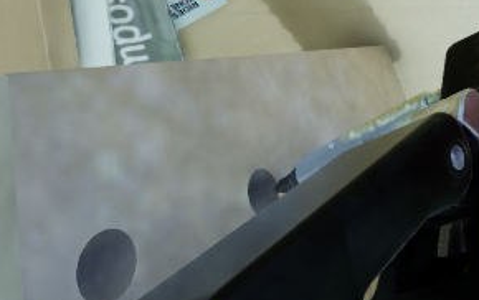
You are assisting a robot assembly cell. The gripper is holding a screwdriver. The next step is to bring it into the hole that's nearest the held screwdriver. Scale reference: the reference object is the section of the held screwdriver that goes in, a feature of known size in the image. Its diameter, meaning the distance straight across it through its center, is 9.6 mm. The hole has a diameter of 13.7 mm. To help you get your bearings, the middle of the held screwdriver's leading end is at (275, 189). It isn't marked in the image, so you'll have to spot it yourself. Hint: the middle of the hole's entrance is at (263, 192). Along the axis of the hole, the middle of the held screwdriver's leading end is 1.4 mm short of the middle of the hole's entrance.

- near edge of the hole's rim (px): (249, 200)
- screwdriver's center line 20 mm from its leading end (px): (324, 163)
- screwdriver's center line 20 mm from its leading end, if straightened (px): (329, 158)
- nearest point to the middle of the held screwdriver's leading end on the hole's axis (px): (267, 190)
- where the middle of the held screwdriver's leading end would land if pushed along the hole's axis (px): (271, 191)
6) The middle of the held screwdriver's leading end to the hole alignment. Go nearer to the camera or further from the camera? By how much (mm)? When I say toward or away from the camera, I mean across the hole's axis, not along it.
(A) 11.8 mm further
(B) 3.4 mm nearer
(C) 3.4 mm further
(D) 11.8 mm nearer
B
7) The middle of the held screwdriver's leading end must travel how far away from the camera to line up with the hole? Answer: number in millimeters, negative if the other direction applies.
-3.4
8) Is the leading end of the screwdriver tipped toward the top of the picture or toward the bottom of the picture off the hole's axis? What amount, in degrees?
1° up
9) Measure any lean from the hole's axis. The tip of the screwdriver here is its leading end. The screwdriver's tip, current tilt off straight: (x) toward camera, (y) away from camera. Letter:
y
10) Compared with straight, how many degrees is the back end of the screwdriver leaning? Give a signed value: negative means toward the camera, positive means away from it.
-8°
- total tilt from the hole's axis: 8°
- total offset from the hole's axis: 3.5 mm
